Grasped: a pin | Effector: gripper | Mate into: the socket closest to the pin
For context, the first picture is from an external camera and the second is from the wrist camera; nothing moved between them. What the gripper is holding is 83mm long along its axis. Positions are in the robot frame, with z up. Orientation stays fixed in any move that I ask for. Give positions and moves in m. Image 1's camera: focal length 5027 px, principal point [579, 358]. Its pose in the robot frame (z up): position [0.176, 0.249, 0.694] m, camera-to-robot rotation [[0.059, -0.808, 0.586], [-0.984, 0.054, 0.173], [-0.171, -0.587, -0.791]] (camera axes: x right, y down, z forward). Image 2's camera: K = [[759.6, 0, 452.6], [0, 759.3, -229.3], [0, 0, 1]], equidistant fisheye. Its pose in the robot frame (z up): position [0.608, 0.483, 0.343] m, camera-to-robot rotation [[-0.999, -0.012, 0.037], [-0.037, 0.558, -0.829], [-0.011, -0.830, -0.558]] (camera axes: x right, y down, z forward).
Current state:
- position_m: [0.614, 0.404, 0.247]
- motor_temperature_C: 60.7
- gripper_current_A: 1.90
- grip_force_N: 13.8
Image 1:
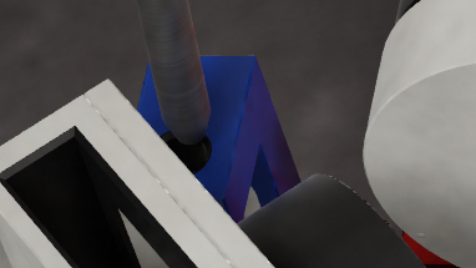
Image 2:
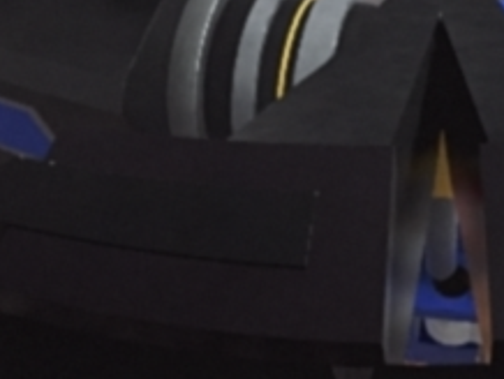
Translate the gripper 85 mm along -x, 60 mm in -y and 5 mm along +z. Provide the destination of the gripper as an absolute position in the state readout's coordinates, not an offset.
[0.529, 0.344, 0.252]

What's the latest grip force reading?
13.8 N

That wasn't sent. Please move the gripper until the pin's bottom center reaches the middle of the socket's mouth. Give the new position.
[0.611, 0.406, 0.246]
